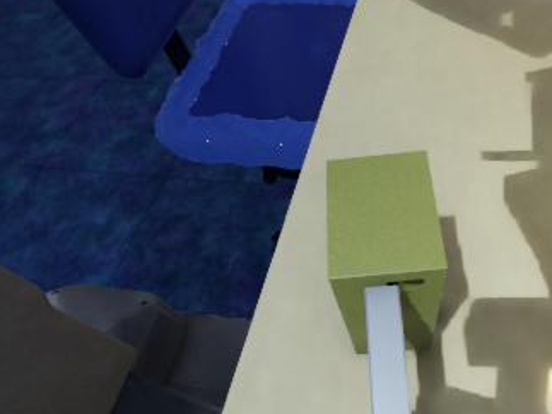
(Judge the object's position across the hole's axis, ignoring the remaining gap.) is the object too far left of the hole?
yes

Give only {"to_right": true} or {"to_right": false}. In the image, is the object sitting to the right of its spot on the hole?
{"to_right": false}

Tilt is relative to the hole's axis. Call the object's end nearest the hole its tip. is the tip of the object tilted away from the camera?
no
